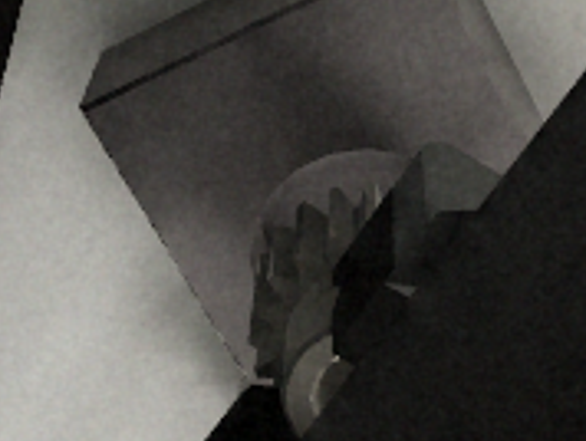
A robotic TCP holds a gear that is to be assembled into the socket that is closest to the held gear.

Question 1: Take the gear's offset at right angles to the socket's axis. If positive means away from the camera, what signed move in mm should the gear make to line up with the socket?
+2.6 mm
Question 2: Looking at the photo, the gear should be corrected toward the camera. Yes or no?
No
